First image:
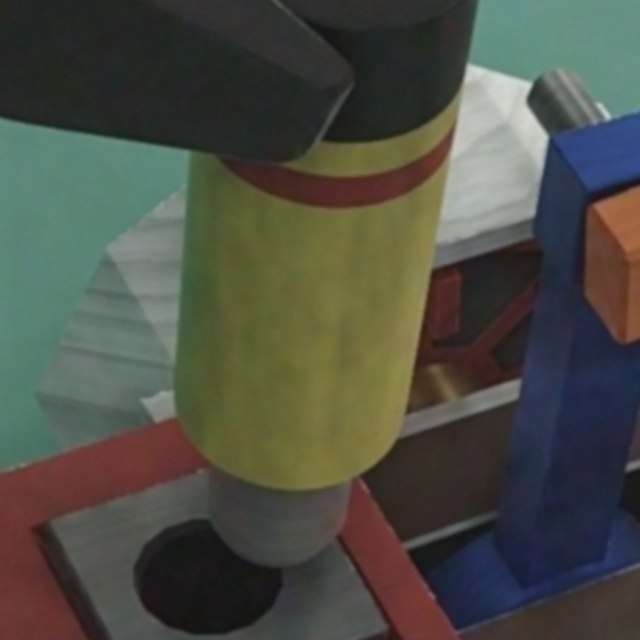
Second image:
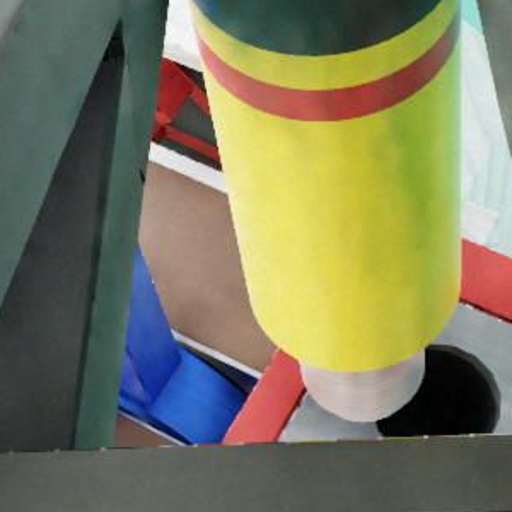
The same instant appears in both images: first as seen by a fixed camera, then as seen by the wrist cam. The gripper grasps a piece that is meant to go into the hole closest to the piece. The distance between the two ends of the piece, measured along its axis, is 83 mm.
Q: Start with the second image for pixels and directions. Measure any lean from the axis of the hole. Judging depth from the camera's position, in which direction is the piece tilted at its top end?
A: Away from the camera's position

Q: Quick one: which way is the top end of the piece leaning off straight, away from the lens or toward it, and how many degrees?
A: Away from the lens, 3°

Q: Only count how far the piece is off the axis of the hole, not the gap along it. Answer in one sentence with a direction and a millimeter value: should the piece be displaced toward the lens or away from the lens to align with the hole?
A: It should be displaced 2.8 mm toward the lens.

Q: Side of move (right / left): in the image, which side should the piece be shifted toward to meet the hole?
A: Right
